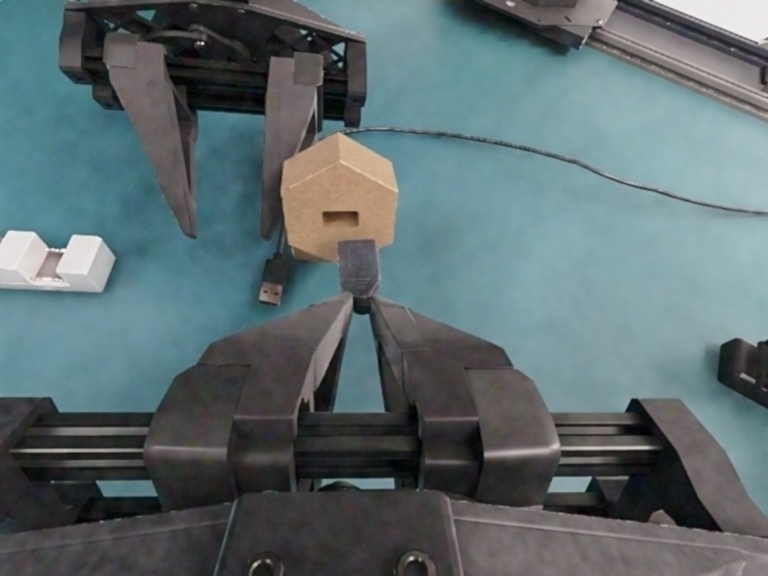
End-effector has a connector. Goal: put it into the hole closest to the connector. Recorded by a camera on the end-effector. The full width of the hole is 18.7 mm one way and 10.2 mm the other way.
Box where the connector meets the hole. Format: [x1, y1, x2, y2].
[280, 170, 440, 330]
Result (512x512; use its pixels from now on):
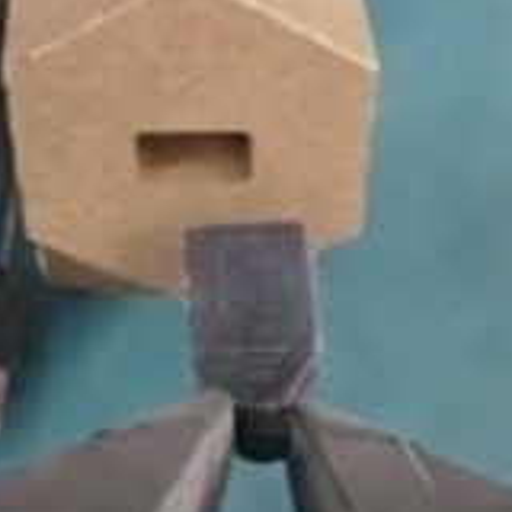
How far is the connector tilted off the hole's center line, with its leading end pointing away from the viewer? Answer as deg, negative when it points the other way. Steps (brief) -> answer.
Leading end at [245, 241]
30 mm back along its center line: [260, 419]
If it were straight, that would be at [259, 396]
The difference has a component of 25.8 px away from the viewer
At about 5.28 px/mm, that's 25.8 / 5.28 = 4.9 mm
Its rear end leans asin(4.9 / 30) = 9° that way, so its leading end points toward the viewer
So: -9
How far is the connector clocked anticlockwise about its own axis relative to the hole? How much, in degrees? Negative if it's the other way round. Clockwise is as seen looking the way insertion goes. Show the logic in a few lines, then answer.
Across its leading end, its midline runs from [183, 244] to [306, 239]
Matched to the hole, that would run from [183, 243] to [306, 240]
So it's rolled about 1° anticlockwise
So: +1
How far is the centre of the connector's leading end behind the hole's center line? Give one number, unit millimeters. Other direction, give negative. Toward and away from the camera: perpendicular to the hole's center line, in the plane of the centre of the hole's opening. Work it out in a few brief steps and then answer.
Leading end at [245, 241], hole at [194, 158]
Gap along the axis ≈ 24.5 mm
Pushed straight in, it lands at [235, 139]
Its miss has a component of 16.5 px toward the viewer
Scale that way ≈ 5.27 px/mm
Offset = 16.5 / 5.27 = 3.1 mm
So: -3.1
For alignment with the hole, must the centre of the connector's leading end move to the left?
yes
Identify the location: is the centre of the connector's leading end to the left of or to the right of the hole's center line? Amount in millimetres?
right, 6.6 mm
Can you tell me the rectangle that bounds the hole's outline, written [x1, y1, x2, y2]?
[133, 130, 255, 184]
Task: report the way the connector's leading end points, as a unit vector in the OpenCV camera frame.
[-0.10, -0.82, 0.56]
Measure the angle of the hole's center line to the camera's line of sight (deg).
37°
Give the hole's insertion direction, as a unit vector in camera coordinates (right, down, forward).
[-0.11, -0.72, 0.68]
